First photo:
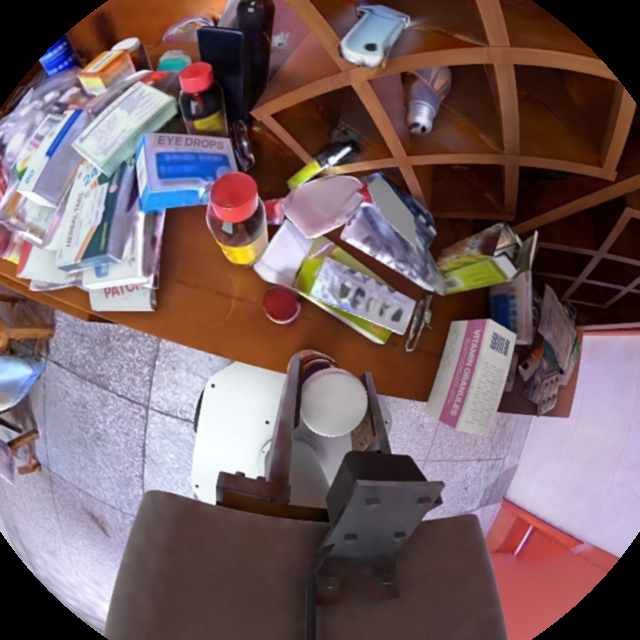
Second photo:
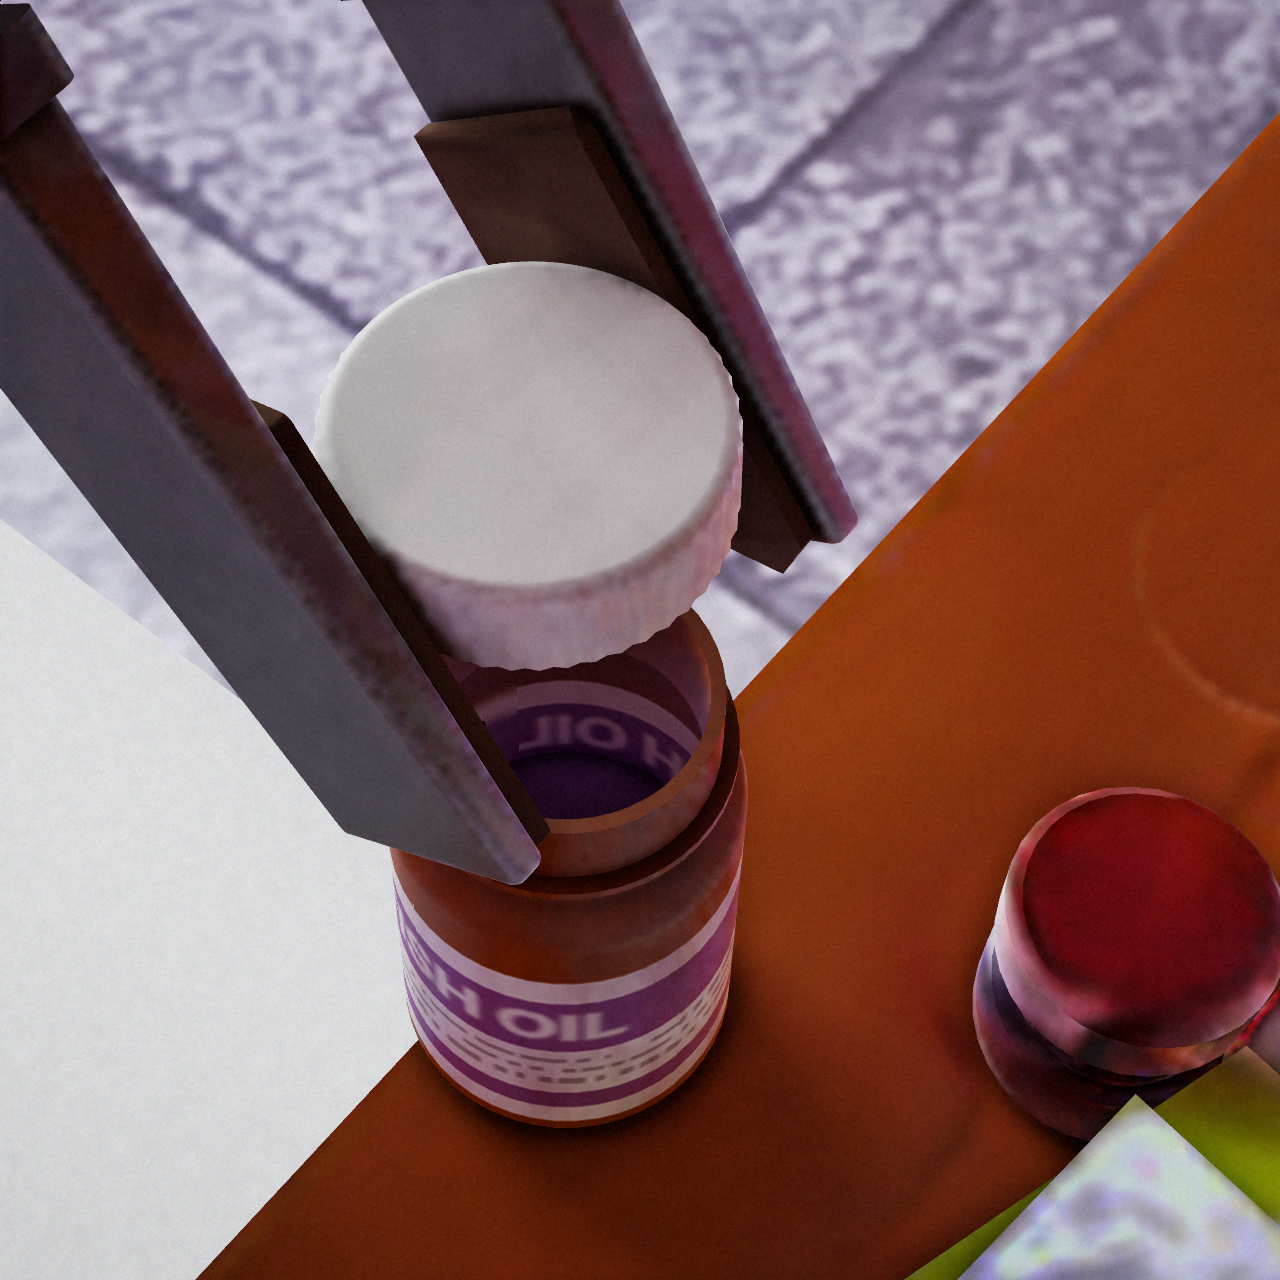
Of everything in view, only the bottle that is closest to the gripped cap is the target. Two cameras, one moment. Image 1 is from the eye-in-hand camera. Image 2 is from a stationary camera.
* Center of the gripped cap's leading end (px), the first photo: [331, 400]
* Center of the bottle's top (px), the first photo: [321, 383]
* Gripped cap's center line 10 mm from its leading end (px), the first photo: [335, 405]
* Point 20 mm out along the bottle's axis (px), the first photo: [328, 389]
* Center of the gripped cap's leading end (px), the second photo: [531, 494]
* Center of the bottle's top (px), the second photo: [565, 690]
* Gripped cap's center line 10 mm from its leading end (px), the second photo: [527, 426]
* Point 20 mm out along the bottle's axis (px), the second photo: [565, 580]
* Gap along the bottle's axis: 30.5 mm
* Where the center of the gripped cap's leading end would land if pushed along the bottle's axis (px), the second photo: [535, 669]
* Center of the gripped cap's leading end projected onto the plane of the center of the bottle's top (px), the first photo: [320, 388]
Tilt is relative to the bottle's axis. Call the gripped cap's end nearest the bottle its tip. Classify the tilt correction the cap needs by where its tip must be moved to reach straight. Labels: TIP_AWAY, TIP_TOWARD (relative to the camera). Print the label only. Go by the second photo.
TIP_AWAY
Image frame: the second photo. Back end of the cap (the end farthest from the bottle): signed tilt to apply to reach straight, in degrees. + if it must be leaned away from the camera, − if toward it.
-2°
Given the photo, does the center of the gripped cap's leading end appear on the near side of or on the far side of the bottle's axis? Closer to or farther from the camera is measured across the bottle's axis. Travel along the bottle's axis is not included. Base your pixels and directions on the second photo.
Far side
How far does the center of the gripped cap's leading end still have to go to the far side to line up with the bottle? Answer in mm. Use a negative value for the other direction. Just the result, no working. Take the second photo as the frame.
-2.4
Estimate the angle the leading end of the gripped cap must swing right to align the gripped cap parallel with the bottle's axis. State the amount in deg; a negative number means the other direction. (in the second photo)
-1
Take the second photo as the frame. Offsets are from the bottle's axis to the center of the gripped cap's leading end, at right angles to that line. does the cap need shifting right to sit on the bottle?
yes
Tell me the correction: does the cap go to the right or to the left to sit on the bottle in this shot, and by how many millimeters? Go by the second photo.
To the right, 2.9 millimeters
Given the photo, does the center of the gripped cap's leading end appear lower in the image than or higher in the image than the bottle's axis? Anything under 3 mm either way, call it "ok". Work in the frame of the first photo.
Lower
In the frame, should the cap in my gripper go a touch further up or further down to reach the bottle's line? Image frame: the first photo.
up
